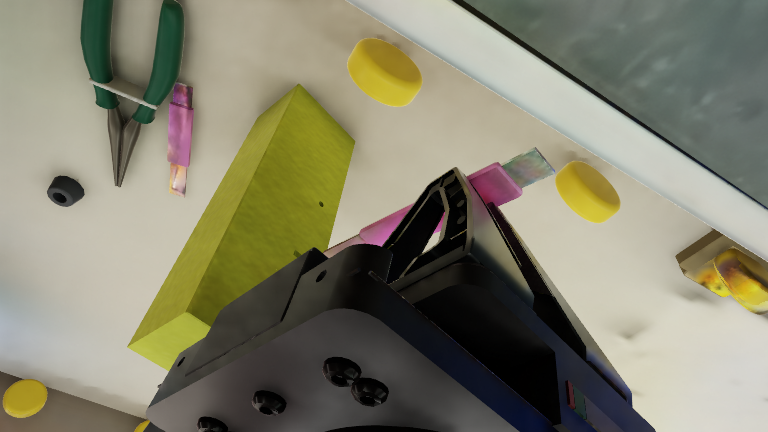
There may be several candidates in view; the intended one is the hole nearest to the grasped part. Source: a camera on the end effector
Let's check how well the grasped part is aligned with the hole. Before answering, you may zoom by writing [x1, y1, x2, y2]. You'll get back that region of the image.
[270, 200, 420, 350]
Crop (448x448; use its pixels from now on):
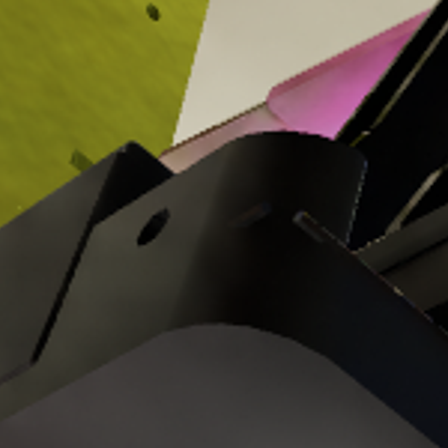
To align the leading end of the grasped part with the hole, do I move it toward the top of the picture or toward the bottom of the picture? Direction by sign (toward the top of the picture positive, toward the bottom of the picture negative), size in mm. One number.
+6
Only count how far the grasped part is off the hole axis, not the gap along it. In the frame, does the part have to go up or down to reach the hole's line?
It has to go up in the frame.
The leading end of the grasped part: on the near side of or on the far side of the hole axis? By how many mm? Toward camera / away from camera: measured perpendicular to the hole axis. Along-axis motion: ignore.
2 mm to the far side
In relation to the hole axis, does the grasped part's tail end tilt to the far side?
no
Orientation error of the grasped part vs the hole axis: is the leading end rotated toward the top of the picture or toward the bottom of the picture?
up
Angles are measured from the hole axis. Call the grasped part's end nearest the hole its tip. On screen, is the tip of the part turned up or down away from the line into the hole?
up
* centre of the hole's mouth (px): (102, 180)
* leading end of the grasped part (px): (185, 177)
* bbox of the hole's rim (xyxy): [69, 147, 134, 212]
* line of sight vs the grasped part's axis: 42°
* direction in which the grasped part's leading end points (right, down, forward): [-0.68, 0.34, 0.65]
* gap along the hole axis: 12 mm
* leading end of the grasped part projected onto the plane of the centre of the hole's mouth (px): (129, 208)
